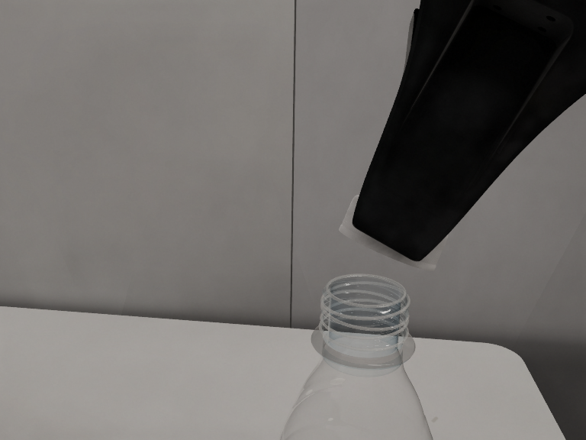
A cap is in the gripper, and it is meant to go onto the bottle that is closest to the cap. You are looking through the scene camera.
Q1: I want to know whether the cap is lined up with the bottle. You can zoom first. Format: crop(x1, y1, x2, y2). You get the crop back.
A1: crop(270, 190, 490, 410)
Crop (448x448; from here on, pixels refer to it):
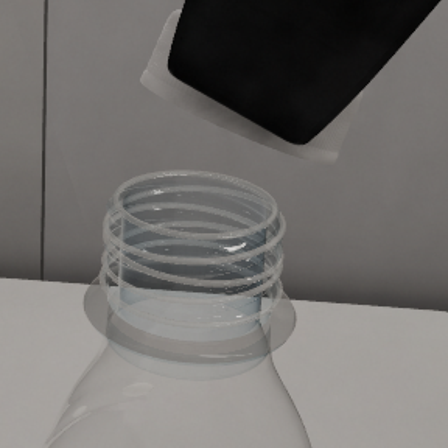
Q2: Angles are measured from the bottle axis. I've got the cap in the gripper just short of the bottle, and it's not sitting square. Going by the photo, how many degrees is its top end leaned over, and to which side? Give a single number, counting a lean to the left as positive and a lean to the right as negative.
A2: -19°
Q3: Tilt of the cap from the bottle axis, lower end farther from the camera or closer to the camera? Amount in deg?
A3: closer, 12°
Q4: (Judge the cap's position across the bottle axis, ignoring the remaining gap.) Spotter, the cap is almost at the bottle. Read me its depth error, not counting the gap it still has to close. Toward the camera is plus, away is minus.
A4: -6 mm
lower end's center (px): [235, 120]
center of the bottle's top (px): [194, 200]
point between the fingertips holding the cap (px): [231, 82]
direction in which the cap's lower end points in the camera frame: [-0.38, 0.92, 0.12]
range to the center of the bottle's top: 16.7 cm
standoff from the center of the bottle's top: 11 mm
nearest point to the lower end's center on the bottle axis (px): [198, 130]
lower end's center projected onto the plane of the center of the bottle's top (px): [231, 188]
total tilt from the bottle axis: 23°
